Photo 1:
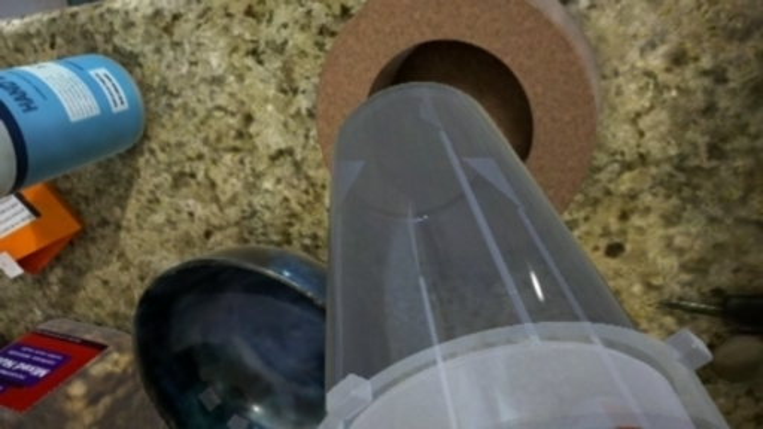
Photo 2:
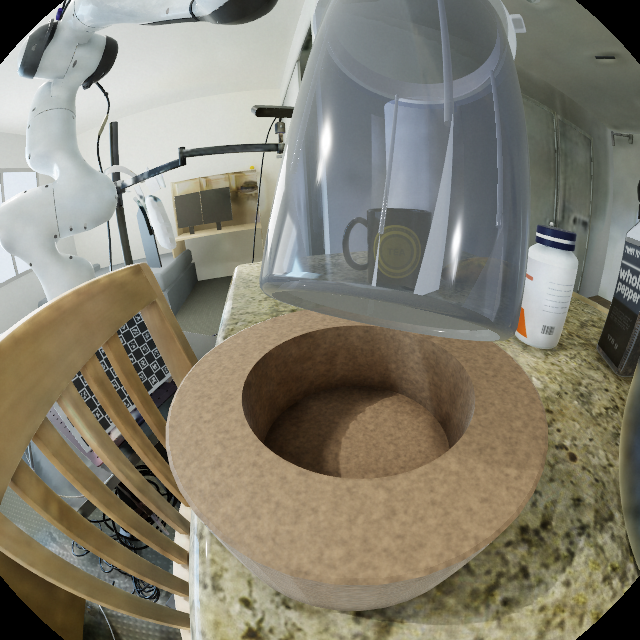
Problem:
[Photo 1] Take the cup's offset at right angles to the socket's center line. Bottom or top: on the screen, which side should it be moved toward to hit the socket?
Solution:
top
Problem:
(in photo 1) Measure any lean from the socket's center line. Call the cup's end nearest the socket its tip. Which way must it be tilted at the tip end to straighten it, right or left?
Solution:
right
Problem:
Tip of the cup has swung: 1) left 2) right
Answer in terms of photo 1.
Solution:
1
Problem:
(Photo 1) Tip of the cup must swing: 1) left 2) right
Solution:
2
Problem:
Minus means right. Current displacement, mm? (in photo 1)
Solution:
7.2 mm
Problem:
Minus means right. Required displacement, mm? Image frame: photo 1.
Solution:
-7.2 mm
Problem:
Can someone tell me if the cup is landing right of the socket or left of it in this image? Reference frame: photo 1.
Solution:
It's landing left of it.
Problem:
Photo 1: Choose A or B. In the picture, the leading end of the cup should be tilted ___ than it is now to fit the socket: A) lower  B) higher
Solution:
A
